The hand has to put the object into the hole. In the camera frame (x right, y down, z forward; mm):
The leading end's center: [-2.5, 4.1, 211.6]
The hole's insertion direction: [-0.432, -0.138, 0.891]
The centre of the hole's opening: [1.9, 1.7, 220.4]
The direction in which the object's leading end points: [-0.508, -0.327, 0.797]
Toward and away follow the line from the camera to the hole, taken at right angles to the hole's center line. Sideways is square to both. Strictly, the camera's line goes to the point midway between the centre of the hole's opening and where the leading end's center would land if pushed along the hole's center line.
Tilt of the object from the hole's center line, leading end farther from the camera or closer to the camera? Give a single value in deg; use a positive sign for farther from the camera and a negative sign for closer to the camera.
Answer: -10
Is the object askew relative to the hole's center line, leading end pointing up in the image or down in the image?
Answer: Up
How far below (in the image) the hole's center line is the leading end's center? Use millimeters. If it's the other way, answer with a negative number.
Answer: 3.8
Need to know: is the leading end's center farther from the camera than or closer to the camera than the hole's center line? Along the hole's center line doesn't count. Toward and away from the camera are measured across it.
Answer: Closer
